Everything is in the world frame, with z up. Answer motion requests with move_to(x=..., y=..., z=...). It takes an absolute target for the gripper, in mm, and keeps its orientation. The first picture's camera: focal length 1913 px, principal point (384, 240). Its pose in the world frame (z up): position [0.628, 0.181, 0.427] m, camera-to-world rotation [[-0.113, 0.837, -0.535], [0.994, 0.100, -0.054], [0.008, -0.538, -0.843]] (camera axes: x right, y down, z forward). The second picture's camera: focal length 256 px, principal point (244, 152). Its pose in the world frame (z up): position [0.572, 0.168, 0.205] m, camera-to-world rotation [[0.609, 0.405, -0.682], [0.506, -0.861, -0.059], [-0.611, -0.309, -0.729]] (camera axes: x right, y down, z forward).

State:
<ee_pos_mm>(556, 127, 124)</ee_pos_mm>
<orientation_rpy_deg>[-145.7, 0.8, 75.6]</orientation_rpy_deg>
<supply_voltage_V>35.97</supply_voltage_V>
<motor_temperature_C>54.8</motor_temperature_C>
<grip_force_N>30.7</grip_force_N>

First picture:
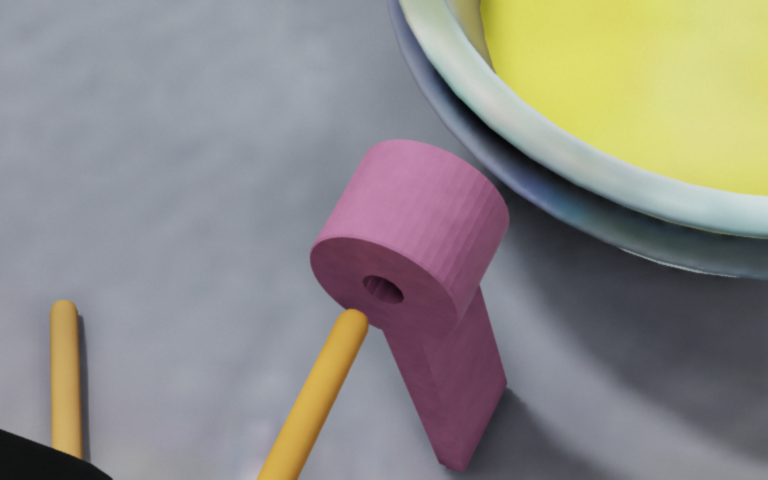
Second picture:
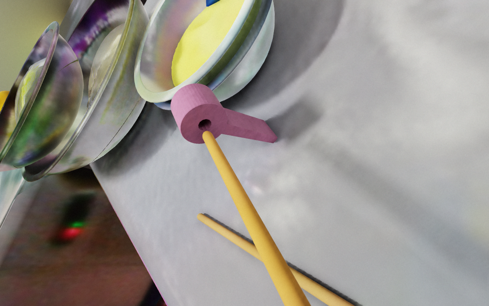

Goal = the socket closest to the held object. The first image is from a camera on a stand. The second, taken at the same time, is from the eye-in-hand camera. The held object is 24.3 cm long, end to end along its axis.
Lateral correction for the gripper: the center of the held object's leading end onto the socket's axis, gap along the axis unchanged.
move_to(x=557, y=129, z=123)
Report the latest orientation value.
[-145.7, 0.8, 75.6]
